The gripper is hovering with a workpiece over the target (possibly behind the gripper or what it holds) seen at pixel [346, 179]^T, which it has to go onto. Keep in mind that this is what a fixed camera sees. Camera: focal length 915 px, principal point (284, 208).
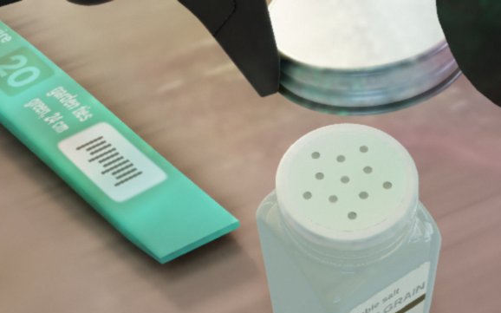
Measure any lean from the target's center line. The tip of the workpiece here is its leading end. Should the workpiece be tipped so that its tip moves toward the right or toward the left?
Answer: Its tip should move toward the left.
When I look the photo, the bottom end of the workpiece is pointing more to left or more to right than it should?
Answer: right
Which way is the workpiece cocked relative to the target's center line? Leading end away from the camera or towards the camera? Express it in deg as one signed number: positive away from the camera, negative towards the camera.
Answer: -14
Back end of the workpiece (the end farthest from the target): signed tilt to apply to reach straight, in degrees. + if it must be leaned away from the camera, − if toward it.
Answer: -14°
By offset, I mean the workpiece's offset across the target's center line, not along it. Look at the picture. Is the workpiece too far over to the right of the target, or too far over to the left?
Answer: right
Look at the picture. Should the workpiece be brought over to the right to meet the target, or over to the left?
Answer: left
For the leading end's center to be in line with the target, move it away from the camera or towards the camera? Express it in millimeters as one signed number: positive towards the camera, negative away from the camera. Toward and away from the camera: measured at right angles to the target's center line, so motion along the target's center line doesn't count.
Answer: -6.8
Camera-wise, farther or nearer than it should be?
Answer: Nearer
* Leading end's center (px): (367, 52)
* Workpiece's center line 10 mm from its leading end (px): (363, 12)
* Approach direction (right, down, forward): [0.07, 0.53, 0.84]
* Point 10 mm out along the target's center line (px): (346, 158)
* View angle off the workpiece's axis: 56°
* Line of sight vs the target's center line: 34°
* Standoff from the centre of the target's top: 59.0 mm
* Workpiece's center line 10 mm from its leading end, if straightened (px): (367, 20)
